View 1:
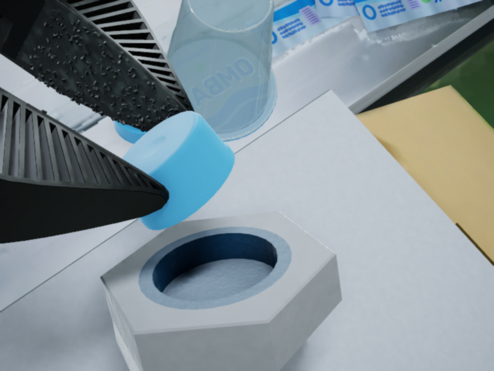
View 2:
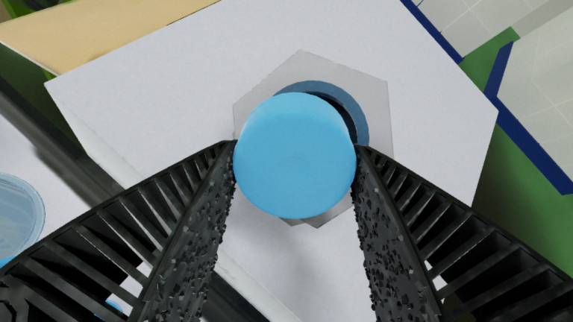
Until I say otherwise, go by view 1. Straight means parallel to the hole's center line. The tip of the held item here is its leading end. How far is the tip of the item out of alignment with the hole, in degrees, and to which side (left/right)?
27 degrees, right
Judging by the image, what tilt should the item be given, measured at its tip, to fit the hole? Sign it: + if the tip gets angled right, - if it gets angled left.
-27°
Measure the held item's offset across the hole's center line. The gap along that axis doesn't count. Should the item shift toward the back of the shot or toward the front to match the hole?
Toward the front
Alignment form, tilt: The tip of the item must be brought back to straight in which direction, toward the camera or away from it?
The tip must be brought back 2° toward the camera.
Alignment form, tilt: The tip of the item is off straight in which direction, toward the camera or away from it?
The tip is off straight by 2° away from the camera.
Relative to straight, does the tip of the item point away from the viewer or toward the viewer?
away
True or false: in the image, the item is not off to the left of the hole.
False
